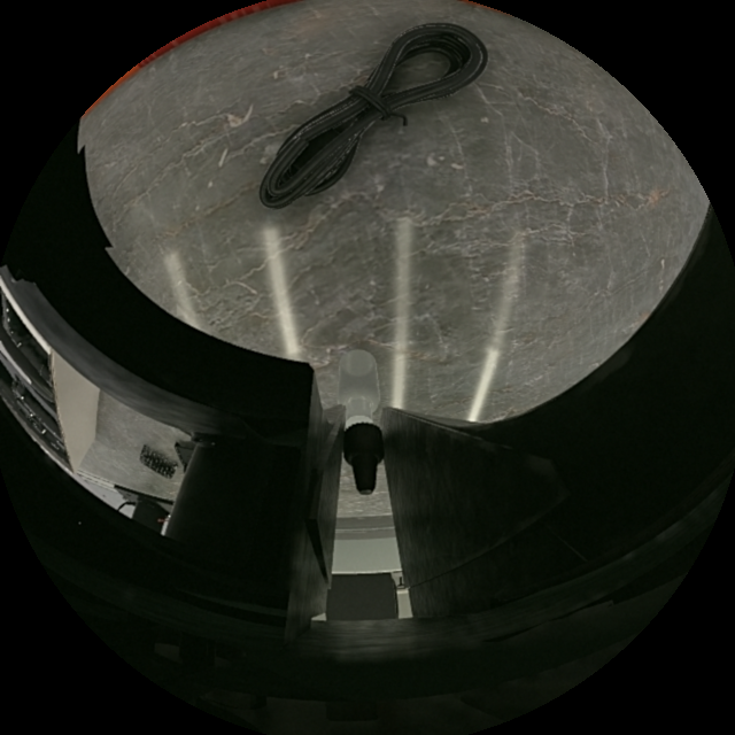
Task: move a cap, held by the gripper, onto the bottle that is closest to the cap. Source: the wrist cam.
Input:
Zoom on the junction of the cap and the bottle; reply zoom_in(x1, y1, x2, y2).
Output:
zoom_in(280, 370, 430, 520)
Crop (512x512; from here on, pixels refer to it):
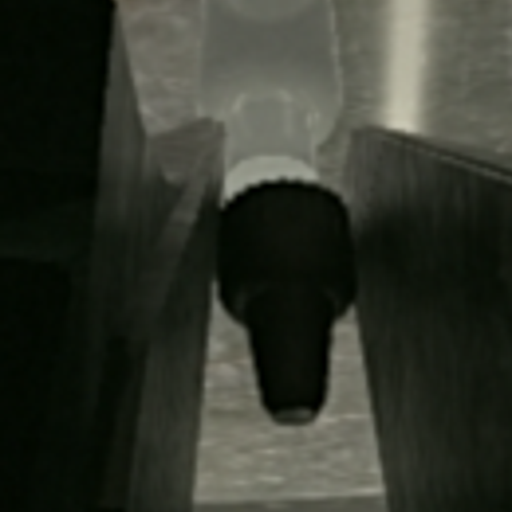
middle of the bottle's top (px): (271, 185)
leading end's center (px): (283, 218)
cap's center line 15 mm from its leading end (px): (289, 329)
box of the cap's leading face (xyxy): [217, 176, 350, 255]
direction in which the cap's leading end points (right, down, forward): [-0.05, -0.62, 0.78]

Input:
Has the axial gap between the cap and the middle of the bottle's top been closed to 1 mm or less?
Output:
no
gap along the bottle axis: 0.0087 m
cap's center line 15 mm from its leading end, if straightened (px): (288, 329)
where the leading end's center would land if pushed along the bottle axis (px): (281, 162)
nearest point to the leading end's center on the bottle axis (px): (273, 241)

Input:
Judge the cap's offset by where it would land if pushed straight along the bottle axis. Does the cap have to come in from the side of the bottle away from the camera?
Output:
No

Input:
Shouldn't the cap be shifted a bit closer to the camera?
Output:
No

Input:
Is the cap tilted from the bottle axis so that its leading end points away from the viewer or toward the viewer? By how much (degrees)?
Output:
0°

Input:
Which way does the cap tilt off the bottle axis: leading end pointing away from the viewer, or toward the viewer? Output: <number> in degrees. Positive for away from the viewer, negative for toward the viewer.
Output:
0

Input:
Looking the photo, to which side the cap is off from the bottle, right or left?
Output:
Right

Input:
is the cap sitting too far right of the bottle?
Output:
yes
